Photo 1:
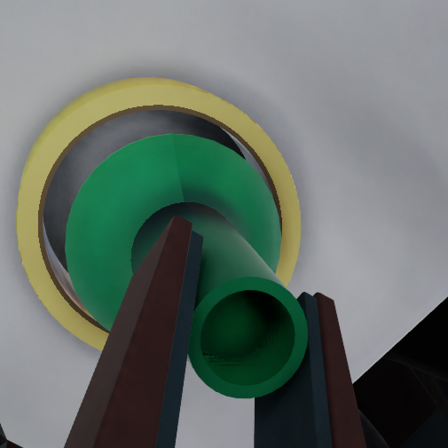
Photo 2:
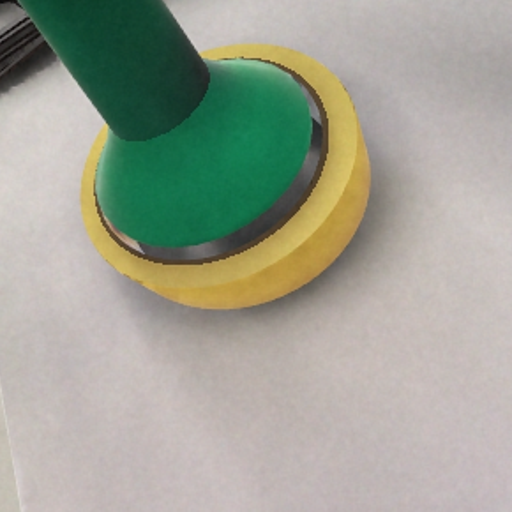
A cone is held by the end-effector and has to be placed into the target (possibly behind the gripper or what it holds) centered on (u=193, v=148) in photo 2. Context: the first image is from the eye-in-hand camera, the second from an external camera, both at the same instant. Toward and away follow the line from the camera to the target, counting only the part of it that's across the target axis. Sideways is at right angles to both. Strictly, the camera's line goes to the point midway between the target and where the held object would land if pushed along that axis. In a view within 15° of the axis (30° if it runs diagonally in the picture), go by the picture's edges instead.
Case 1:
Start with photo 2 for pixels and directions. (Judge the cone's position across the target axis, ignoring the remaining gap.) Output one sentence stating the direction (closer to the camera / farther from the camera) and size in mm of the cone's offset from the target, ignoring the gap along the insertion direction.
The cone is 5 mm closer to the camera.

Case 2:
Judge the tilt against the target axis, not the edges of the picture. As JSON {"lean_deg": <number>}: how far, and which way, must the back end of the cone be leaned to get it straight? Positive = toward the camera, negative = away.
{"lean_deg": 2}

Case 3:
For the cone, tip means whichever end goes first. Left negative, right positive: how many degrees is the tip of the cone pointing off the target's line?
-2°
